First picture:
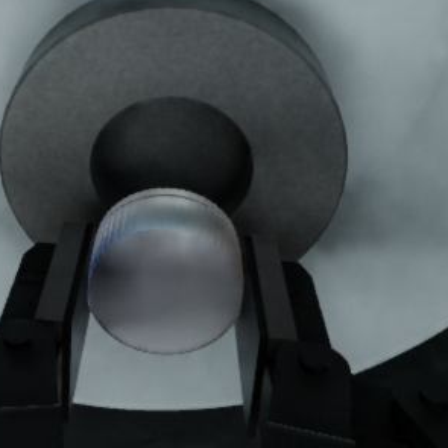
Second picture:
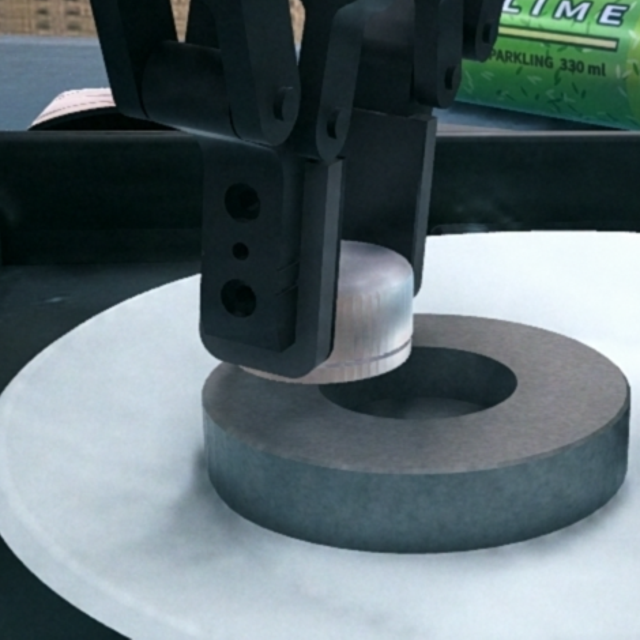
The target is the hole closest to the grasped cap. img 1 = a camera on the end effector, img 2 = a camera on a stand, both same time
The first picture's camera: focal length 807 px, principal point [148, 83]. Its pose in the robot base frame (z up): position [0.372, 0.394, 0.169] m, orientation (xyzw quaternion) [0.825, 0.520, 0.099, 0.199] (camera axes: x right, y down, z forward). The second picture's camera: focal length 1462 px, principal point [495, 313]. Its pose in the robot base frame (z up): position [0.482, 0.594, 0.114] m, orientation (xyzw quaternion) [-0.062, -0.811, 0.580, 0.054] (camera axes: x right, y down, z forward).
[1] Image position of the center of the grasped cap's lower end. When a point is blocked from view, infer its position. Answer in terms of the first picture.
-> [166, 247]
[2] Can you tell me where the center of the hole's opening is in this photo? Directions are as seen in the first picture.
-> [171, 169]
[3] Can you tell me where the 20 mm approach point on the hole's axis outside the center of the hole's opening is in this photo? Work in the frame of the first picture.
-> [169, 223]
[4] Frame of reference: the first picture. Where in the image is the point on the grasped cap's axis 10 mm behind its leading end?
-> [165, 276]
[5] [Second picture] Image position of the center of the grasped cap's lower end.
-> [322, 352]
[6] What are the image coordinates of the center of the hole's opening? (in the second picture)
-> [417, 380]
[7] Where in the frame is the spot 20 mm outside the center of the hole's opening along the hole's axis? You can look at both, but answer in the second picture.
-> [417, 273]
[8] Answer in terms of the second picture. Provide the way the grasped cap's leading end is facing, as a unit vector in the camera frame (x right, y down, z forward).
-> [-0.01, 0.95, 0.32]
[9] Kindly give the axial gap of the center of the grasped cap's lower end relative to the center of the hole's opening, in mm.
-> 2.9
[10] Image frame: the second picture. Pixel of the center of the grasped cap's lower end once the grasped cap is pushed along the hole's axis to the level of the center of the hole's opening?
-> [322, 367]
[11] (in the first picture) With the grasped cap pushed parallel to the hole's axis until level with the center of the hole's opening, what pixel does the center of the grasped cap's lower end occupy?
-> [167, 239]
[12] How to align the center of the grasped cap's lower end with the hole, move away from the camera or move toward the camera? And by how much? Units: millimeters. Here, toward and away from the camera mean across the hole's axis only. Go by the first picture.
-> 18.8 mm toward
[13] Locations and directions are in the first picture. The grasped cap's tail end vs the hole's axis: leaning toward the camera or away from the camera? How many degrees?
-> 0 degrees
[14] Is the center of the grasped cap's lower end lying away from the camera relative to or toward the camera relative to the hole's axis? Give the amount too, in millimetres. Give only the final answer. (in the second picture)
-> 7.6 mm away
